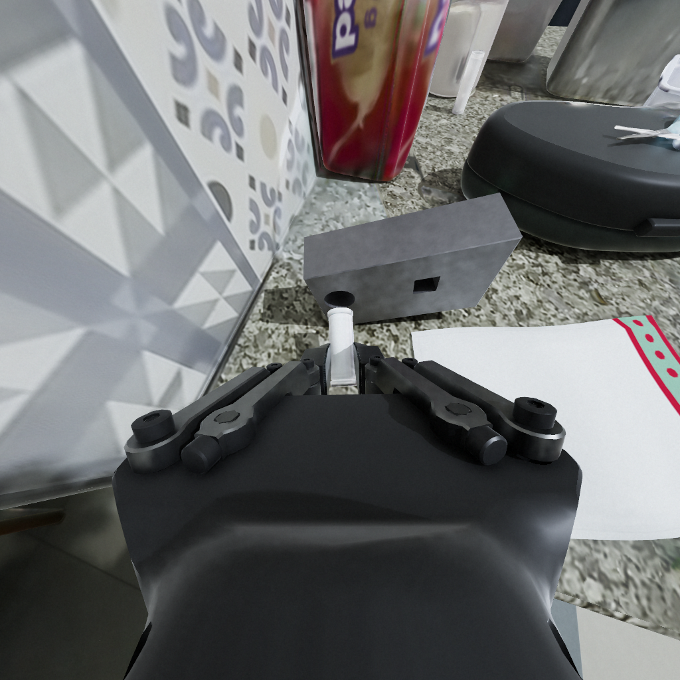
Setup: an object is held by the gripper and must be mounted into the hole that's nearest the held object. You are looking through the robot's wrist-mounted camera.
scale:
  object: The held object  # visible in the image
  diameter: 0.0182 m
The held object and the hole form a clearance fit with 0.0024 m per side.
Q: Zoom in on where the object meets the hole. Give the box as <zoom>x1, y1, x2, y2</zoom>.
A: <zoom>260, 240, 420, 400</zoom>
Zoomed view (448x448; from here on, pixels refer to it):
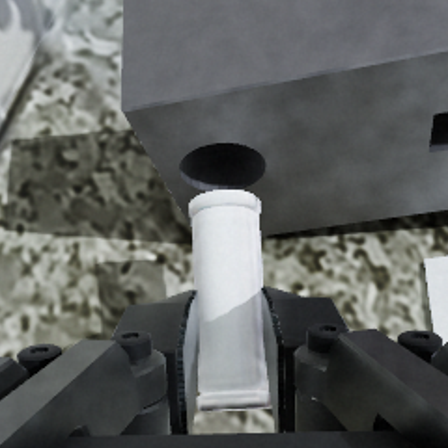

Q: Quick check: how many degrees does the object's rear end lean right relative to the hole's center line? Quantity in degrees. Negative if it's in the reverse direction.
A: 0

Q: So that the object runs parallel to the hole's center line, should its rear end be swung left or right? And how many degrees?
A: 0°

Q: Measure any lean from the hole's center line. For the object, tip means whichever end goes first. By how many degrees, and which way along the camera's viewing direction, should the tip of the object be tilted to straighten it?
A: 10° away from the camera

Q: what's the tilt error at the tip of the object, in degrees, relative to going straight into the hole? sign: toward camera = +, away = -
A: +10°
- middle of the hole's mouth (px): (222, 169)
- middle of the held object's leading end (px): (224, 201)
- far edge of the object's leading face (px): (224, 213)
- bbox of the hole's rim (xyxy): [179, 143, 266, 191]
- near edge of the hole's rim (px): (221, 142)
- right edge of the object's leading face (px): (259, 200)
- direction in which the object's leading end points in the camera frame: [-0.05, -0.97, 0.23]
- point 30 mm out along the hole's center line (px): (228, 271)
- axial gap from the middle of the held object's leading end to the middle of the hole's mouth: 9.8 mm
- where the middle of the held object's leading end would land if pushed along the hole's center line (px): (222, 169)
